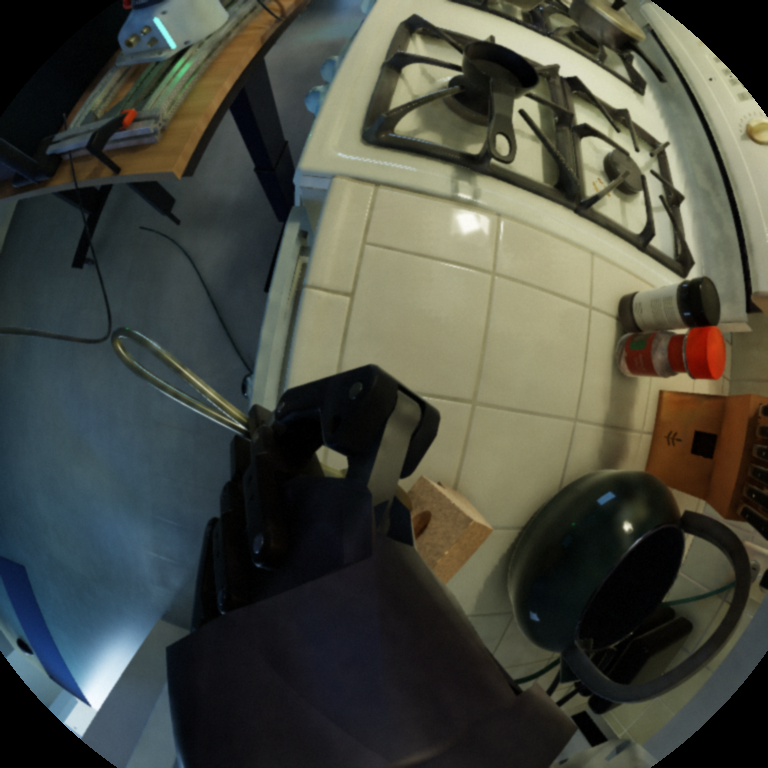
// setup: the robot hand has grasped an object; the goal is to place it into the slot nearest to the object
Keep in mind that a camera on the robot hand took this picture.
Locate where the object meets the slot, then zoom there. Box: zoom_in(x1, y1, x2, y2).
zoom_in(330, 430, 480, 580)
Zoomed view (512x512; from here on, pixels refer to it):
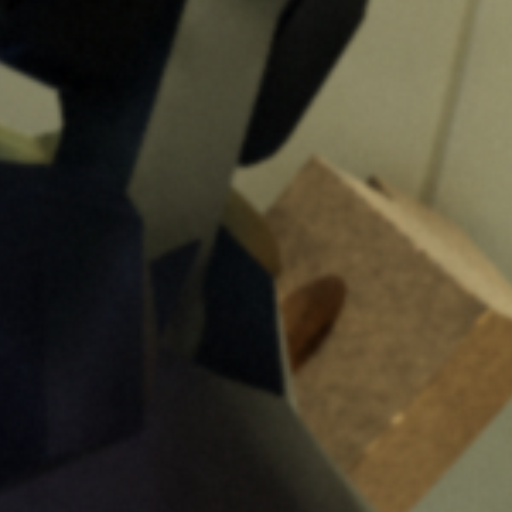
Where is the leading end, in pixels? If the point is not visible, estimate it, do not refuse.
[272, 293]
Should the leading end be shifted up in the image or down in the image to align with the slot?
Down
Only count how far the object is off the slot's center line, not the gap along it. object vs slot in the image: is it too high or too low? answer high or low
high
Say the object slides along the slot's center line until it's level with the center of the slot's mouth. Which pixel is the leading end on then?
[287, 299]
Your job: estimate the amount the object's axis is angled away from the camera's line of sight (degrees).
55°
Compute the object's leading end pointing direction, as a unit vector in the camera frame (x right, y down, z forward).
[0.78, 0.54, 0.32]
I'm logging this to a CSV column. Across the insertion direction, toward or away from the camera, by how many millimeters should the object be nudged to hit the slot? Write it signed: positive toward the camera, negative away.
2.6
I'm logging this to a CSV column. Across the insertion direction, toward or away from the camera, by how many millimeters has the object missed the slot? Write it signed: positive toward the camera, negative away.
-2.6
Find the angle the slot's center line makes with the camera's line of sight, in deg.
34°
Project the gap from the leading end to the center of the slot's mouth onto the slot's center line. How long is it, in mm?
5.5 mm
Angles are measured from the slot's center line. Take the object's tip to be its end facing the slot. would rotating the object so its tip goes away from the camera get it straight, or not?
yes
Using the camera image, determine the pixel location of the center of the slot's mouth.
[282, 341]
